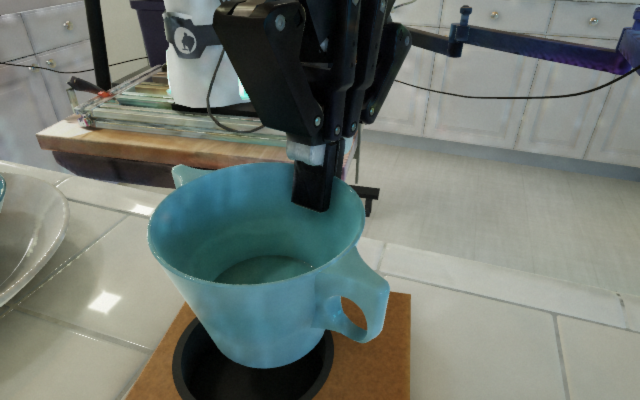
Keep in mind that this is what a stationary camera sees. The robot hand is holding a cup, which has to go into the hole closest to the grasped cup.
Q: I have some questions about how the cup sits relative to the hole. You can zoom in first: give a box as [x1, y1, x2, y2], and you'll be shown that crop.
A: [90, 80, 410, 400]
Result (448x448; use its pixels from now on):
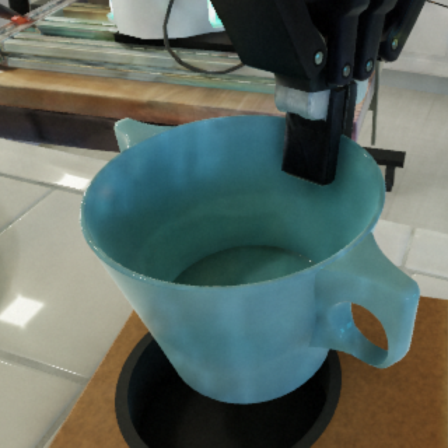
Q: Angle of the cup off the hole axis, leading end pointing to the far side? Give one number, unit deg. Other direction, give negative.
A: 0
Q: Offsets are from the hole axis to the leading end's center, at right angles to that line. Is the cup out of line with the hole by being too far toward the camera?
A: No
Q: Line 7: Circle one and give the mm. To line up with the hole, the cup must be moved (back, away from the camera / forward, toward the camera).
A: Forward, toward the camera, 15 mm
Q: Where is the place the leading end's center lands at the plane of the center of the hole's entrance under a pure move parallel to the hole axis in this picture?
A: [252, 339]
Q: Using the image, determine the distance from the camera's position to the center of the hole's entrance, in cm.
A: 23.1 cm
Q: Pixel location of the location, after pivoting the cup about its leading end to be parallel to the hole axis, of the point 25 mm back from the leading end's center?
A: [248, 290]
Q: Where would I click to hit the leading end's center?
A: [252, 337]
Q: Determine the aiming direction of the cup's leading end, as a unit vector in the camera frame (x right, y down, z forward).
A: [0.01, 0.84, 0.54]
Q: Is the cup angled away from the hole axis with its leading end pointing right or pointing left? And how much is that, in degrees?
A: 1 deg right
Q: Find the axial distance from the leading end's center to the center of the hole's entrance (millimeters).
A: 1
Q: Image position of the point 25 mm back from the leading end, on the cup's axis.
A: [247, 290]
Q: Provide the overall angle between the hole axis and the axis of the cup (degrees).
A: 1
